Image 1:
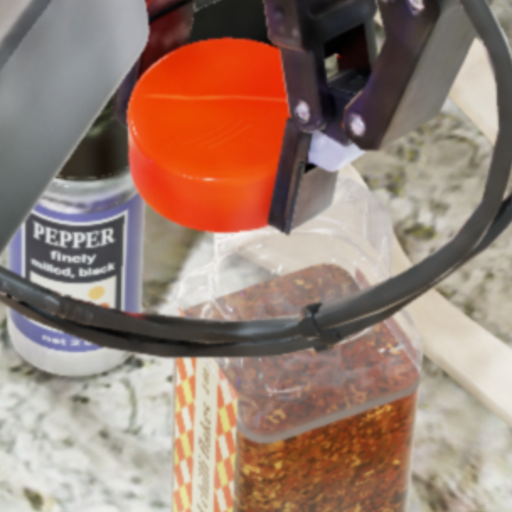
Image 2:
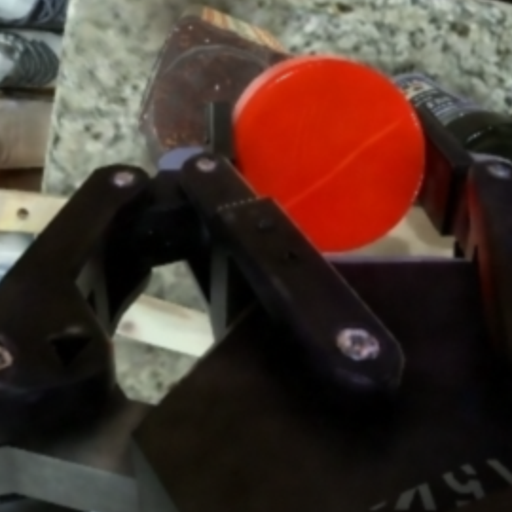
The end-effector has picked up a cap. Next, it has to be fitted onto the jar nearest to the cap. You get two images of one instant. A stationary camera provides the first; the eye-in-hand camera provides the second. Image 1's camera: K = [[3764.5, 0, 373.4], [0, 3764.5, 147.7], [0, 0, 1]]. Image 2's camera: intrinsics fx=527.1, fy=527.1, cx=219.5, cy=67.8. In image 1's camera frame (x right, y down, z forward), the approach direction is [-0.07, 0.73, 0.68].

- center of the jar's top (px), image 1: (304, 229)
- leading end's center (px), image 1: (229, 160)
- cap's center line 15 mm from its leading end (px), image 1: (227, 124)
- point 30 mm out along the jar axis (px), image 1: (310, 151)
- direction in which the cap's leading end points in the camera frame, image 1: [0.00, 0.67, 0.74]
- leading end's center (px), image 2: (314, 142)
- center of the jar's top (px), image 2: (220, 132)
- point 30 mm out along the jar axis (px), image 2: (220, 165)
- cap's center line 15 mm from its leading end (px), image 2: (323, 153)
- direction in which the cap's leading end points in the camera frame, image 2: [0.00, -0.07, 1.00]
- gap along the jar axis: 5.9 mm
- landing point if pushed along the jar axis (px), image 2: (310, 137)
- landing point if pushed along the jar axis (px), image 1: (228, 175)

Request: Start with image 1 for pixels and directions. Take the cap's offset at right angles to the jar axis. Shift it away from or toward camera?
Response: Toward

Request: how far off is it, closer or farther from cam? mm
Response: farther, 19.9 mm

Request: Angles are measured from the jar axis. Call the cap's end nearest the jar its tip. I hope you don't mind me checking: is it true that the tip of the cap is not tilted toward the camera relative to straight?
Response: Yes

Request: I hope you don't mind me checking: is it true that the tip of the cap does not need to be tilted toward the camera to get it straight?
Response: No

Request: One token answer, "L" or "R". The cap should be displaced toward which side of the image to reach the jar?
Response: R

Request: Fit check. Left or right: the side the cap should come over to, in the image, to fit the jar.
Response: Right
